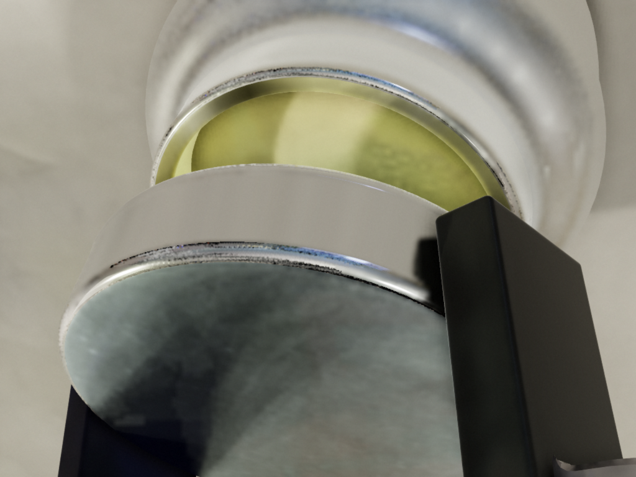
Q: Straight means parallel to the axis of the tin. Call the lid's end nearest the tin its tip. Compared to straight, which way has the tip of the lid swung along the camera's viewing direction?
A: Toward the camera

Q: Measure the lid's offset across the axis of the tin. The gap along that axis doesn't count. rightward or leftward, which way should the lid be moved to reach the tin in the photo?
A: leftward

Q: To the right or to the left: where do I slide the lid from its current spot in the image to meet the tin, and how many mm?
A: To the left, 1 mm

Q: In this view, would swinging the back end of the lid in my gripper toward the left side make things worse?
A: No

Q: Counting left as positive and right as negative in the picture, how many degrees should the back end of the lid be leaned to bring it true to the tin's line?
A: 7°

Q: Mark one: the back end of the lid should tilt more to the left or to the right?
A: left

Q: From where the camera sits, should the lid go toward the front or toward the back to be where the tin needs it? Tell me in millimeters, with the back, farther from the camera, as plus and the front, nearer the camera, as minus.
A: -4 mm
